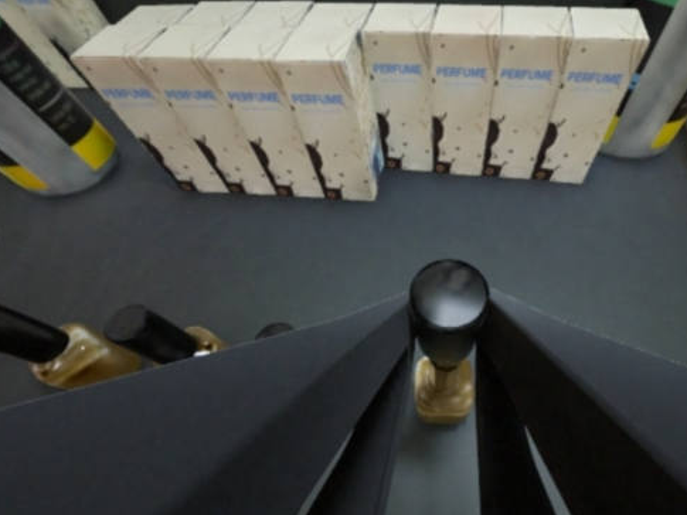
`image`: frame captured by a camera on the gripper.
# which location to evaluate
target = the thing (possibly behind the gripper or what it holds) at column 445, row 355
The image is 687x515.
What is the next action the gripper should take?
Swing the held cap's back end 7° to the far side, pivoting on its bottom. Shift the held cap 3.3 mm to the far side. Then push it straight on.
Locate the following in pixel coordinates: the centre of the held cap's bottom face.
[446, 336]
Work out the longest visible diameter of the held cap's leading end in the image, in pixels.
58
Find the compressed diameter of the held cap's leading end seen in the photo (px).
55
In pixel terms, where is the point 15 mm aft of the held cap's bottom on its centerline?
[447, 318]
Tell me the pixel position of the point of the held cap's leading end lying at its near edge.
[444, 365]
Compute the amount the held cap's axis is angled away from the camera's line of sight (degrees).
16
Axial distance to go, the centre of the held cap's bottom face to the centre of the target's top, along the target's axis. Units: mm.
23.9 mm
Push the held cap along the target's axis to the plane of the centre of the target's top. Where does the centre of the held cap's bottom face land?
[444, 365]
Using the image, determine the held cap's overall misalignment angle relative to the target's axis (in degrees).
7
